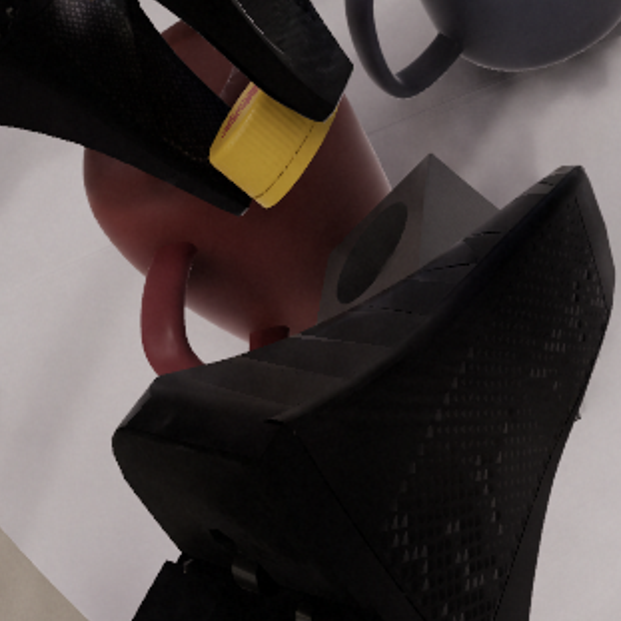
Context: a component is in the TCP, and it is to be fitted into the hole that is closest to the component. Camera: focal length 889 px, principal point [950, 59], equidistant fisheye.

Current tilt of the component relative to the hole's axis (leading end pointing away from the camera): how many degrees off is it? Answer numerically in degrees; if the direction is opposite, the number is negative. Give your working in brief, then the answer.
If it were straight, the component would be seen about 79° from end-on
It's seen about 78° from end-on
Its back end leans 79 - 78 = 1° closer to the camera, so its leading end points farther from the camera
So: 1
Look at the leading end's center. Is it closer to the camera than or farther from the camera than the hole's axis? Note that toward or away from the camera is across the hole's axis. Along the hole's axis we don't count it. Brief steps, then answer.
Leading end at [299, 151], hole at [370, 251]
Gap along the axis ≈ 35.2 mm
Pushed straight in, it lands at [408, 240]
Its miss has a component of 25.6 px closer to the camera
Scale that way ≈ 1.25 px/mm
Offset = 25.6 / 1.25 = 20.5 mm
So: closer
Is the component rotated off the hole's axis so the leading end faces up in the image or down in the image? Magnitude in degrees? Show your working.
Leading end at [299, 151]
10 mm back along its center line: [267, 125]
If it were straight, that would be at [268, 123]
The difference has a component of 1.6 px down in the image
At about 4.3 px/mm, that's 1.6 / 4.3 = 0.4 mm
Its back end leans asin(0.4 / 10) = 2° that way, so its leading end points up in the image
So: 2° up
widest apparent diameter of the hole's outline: 118 px
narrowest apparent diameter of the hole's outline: 37 px
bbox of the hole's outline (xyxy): [336, 201, 407, 304]
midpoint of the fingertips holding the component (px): [292, 136]
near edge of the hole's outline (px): [386, 264]
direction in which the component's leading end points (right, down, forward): [0.47, 0.62, 0.63]
